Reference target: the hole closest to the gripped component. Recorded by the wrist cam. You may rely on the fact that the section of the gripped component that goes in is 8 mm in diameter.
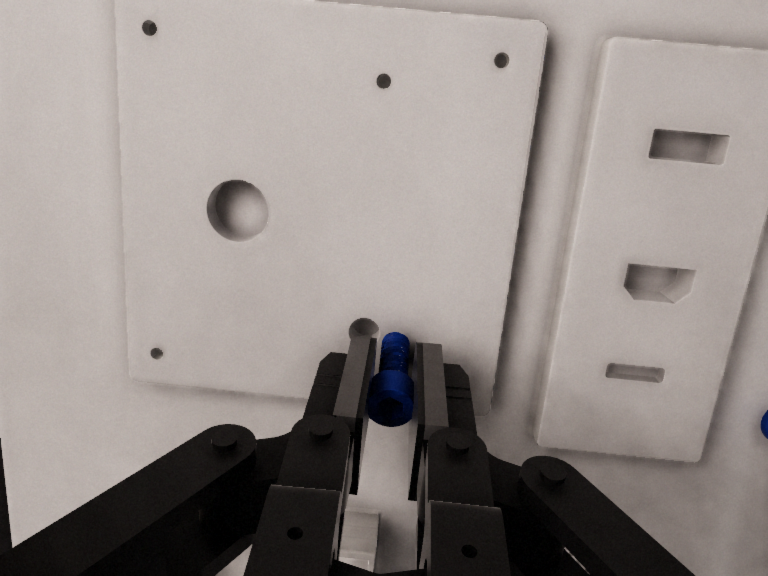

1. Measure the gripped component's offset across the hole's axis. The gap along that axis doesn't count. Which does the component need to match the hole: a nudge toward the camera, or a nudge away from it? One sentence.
It needs a nudge toward the camera.

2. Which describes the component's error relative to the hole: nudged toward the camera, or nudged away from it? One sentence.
It's nudged away from the camera.

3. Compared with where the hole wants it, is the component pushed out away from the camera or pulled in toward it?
Pushed out

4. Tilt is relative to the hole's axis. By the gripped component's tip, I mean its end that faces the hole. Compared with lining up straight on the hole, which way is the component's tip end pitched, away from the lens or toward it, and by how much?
Toward the lens, 14°

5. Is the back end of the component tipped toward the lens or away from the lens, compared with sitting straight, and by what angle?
Away from the lens, 14°

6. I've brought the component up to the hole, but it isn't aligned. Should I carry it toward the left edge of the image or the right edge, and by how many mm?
The left edge, 9.5 mm

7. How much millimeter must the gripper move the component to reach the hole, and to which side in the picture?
9.5 mm to the left

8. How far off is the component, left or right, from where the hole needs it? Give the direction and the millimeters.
9.5 mm right
